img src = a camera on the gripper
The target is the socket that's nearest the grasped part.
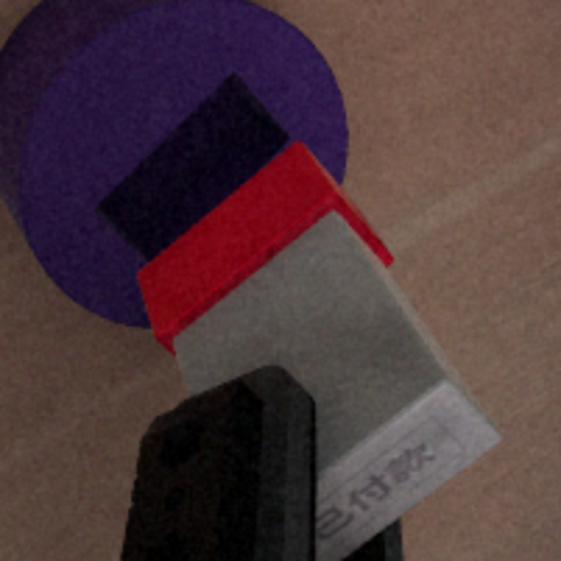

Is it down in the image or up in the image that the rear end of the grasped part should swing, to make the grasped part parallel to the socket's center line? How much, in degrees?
Up, 5 degrees
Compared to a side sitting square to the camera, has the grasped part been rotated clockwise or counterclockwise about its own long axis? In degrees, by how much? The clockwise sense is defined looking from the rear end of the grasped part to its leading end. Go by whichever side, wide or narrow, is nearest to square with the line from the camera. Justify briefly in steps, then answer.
Across its leading end, its midline runs from (166, 302) to (327, 171)
Square to the camera, that would run from (151, 283) to (340, 191)
So it's rolled about 16° counterclockwise
Answer: Counterclockwise, 16 degrees
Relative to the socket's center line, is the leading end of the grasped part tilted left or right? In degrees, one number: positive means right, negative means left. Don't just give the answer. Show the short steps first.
Leading end at (245, 237)
50 mm back along its center line: (331, 412)
If it were straight, that would be at (390, 377)
The difference has a component of 55.7 px left
At about 6.43 px/mm, that's 55.7 / 6.43 = 8.7 mm
Its rear end leans asin(8.7 / 50) = 10° that way, so its leading end points right
Answer: 10
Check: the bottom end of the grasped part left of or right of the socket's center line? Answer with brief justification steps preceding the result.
Leading end at (245, 237), socket at (194, 173)
Gap along the axis ≈ 34.9 mm
Pushed straight in, it lands at (177, 172)
Its miss has a component of 16.5 px left
Scale that way ≈ 4.52 px/mm
Offset = 16.5 / 4.52 = 3.7 mm
Answer: Left
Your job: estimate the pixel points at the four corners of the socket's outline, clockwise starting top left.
(91, 210), (234, 71), (290, 138), (155, 270)
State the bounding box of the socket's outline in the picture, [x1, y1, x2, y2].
[91, 71, 290, 270]
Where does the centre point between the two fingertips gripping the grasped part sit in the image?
(278, 481)
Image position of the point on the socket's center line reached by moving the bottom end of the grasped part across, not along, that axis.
(264, 238)
